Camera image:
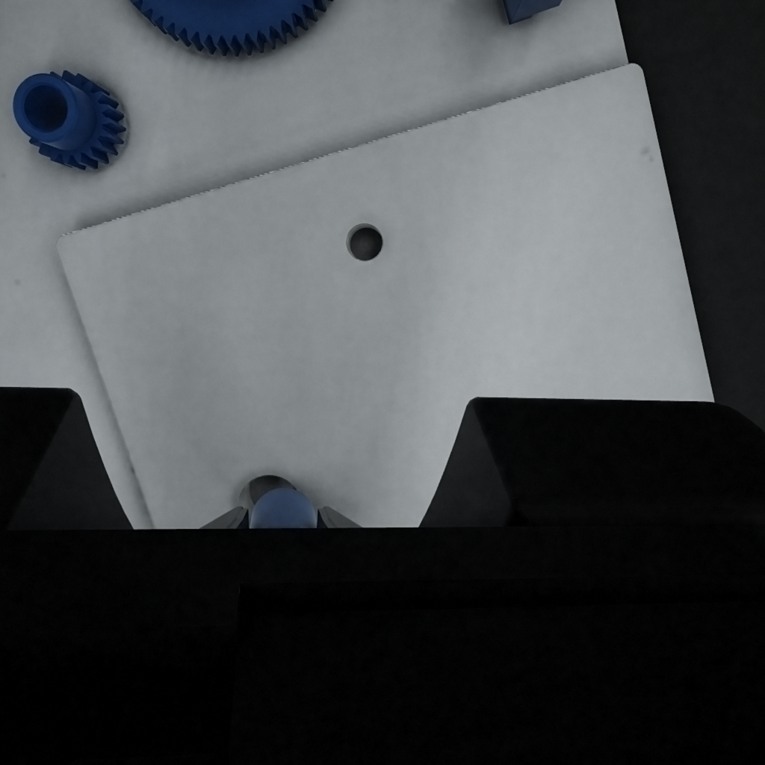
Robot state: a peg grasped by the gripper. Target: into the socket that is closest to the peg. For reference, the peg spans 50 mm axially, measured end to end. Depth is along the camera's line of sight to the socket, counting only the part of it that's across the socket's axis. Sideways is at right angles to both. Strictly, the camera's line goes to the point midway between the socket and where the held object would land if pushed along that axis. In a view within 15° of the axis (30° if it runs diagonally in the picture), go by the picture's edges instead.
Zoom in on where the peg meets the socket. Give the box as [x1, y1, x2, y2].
[200, 440, 350, 590]
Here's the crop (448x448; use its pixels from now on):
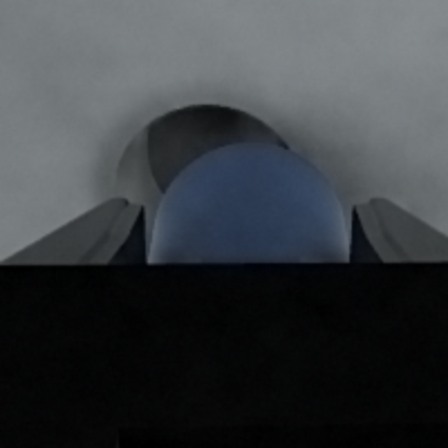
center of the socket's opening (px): (208, 197)
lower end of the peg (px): (250, 233)
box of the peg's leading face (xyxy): [154, 141, 344, 325]
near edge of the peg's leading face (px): (291, 149)
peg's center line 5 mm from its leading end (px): (249, 249)
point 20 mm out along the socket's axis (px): (162, 281)
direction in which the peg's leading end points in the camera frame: [-0.13, -0.07, 0.99]
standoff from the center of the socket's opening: 8.4 mm
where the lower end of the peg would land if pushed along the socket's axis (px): (265, 200)
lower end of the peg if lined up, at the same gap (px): (190, 230)
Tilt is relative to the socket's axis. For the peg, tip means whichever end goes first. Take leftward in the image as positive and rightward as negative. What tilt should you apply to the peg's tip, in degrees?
-5°
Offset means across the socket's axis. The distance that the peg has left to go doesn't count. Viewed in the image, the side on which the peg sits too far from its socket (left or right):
Right
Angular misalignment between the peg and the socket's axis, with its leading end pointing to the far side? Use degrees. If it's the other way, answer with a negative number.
8
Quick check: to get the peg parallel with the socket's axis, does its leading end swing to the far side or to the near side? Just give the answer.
near side
